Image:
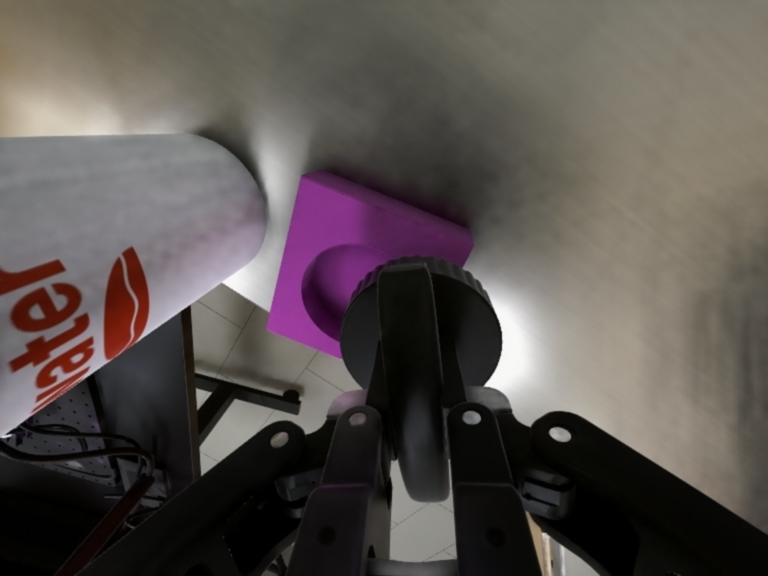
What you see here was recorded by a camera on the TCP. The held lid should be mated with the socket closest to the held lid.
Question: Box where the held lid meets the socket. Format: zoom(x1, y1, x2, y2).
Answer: zoom(200, 160, 600, 560)
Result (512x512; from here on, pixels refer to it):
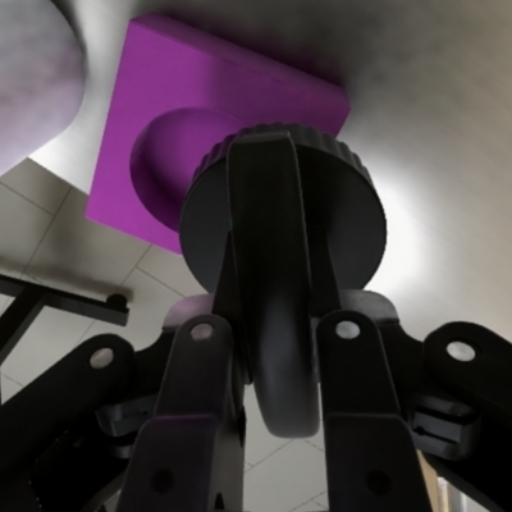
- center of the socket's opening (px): [201, 178]
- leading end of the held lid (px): [279, 209]
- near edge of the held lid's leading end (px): [310, 124]
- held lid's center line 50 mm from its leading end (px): [279, 300]
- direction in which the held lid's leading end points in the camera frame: [0.09, -0.38, 0.92]
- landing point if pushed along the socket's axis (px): [284, 168]

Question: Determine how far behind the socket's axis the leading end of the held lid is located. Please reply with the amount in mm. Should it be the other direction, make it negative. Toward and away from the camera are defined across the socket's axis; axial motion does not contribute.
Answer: -18.1

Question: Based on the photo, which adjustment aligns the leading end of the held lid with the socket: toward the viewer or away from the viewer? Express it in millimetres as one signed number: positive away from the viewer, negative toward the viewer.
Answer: +18.1

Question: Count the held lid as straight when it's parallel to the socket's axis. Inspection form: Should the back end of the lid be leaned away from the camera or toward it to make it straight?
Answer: The back end should be leaned 4° away from the camera.

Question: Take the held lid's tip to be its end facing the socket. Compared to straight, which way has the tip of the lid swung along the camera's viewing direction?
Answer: Away from the camera

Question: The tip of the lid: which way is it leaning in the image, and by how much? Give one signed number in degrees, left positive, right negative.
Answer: 3°

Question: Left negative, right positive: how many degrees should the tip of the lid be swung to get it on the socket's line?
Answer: 3°
